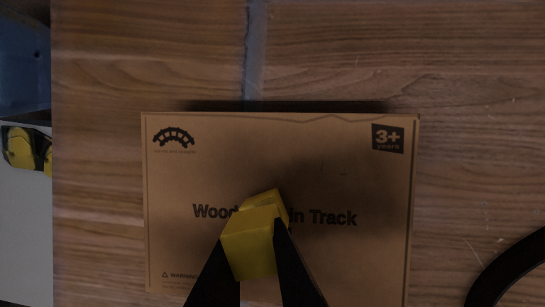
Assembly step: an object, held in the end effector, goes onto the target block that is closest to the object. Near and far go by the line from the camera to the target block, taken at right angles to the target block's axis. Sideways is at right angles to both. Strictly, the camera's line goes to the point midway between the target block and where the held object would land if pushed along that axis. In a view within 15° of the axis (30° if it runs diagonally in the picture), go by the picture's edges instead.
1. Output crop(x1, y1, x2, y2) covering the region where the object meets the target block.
crop(210, 160, 320, 270)
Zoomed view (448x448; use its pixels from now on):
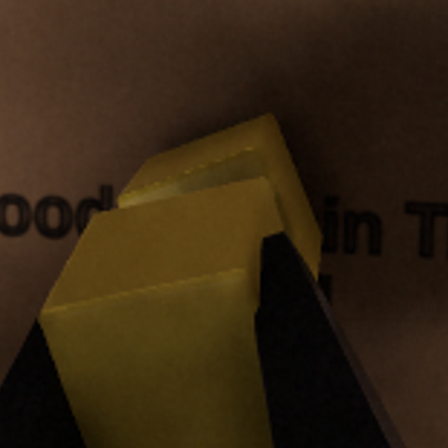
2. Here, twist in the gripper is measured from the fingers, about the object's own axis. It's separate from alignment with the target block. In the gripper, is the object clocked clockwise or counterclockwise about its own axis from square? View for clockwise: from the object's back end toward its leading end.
Clockwise
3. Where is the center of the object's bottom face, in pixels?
(204, 275)
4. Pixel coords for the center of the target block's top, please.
(215, 245)
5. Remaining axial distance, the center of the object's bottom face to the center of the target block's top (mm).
23 mm
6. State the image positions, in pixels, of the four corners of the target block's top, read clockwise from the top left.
(112, 198), (260, 144), (319, 293), (171, 343)
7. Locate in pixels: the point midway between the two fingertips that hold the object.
(166, 295)
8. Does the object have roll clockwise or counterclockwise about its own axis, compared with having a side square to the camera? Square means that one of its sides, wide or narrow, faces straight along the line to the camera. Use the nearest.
Counterclockwise
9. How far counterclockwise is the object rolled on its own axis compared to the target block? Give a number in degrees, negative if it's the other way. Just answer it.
-7
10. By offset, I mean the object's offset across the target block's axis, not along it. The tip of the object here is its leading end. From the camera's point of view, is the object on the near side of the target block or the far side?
The near side.
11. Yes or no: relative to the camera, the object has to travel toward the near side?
No
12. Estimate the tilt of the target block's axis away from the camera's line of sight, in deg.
21°
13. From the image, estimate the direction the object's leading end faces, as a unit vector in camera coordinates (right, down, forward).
[0.11, -0.24, 0.96]
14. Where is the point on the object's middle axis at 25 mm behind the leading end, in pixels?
(171, 389)
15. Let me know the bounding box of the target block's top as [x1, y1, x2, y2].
[112, 144, 319, 343]
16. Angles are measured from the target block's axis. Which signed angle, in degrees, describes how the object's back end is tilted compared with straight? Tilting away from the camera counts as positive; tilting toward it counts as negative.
+9°
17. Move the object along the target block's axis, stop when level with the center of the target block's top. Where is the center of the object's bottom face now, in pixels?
(226, 222)
